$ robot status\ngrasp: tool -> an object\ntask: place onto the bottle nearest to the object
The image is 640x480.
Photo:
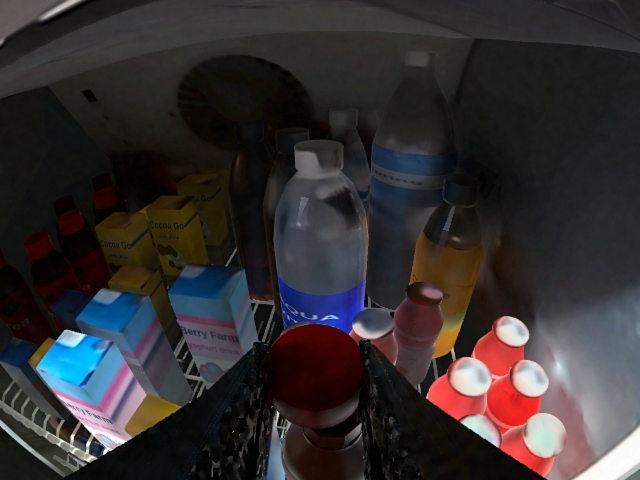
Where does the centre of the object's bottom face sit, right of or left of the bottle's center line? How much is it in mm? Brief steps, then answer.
Leading end at (316, 384), bottle at (332, 411)
Gap along the axis ≈ 27.8 mm
Pushed straight on, it lands at (317, 422)
Its miss has a component of 14.7 px left
Scale that way ≈ 2.55 px/mm
Offset = 14.7 / 2.55 = 5.8 mm
=> Left, 5.8 mm

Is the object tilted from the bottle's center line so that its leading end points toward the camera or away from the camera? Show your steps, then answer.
If it were straight, the object would be seen about 34° from end-on
It's seen about 22° from end-on
Its back end leans 34 - 22 = 12° toward the camera, so its leading end points away from the camera
=> Away

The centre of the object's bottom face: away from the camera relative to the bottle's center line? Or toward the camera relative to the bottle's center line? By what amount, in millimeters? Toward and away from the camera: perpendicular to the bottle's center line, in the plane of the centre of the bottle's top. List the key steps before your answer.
Leading end at (316, 384), bottle at (332, 411)
Gap along the axis ≈ 27.8 mm
Pushed straight on, it lands at (317, 422)
Its miss has a component of 11.1 px toward the camera
Scale that way ≈ 2.13 px/mm
Offset = 11.1 / 2.13 = 5.2 mm
=> Toward, 5.2 mm

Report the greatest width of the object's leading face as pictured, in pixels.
94 px

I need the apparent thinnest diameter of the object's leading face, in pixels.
84 px

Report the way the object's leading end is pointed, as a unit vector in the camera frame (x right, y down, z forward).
[0.01, 0.74, 0.68]

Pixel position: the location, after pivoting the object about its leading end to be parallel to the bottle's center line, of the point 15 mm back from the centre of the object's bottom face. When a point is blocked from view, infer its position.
(314, 356)
